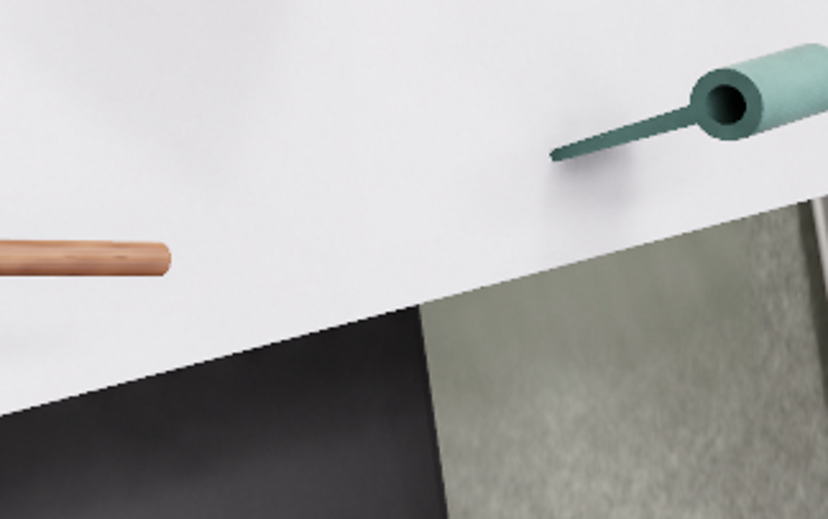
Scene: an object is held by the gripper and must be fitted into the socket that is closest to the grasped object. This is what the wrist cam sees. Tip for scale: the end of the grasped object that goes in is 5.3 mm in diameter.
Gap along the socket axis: 155 mm
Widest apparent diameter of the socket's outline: 42 px
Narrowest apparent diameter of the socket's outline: 39 px
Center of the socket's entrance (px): [725, 104]
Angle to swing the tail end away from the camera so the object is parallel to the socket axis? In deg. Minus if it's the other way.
-12
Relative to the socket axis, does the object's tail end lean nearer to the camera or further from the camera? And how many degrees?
12° further
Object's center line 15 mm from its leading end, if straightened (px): [88, 281]
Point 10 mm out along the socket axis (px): [696, 113]
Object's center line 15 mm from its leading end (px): [71, 258]
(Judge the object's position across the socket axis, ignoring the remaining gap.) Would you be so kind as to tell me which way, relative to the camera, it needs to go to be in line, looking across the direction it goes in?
Away from the camera
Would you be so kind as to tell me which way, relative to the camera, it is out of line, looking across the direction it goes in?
Toward the camera
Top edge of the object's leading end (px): [163, 241]
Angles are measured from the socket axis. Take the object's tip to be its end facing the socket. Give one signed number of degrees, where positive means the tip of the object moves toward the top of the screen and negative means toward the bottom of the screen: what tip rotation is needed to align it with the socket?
15
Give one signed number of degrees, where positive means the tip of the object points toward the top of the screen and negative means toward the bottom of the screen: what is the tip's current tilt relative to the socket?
-15
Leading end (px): [165, 258]
